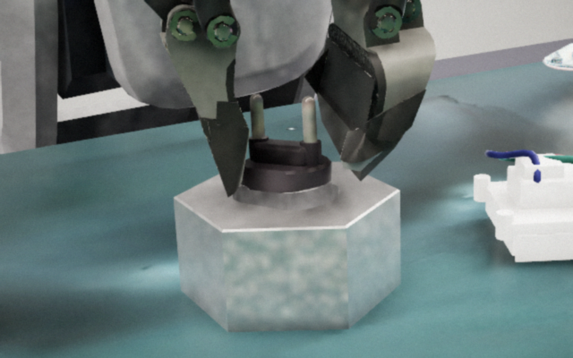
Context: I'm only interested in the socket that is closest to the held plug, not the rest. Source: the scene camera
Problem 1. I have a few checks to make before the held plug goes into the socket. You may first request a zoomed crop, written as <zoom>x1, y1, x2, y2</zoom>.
<zoom>180, 80, 390, 290</zoom>
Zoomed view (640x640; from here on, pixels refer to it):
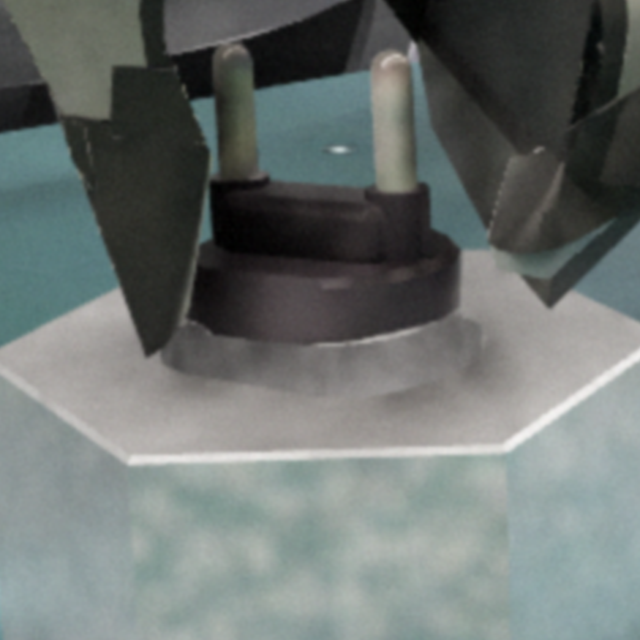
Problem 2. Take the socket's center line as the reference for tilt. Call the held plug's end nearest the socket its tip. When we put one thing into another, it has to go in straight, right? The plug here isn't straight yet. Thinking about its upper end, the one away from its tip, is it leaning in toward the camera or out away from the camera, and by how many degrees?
Out away from the camera, 4 degrees.
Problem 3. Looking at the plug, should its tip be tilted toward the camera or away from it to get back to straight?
away
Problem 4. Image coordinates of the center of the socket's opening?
[323, 343]
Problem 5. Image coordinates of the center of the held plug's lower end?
[323, 313]
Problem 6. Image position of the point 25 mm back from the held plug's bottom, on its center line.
[311, 75]
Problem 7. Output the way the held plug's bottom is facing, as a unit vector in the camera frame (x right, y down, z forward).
[0.05, 0.97, 0.24]
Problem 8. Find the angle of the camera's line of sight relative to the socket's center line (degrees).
71 degrees
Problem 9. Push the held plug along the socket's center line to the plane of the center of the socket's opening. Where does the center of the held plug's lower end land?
[325, 343]
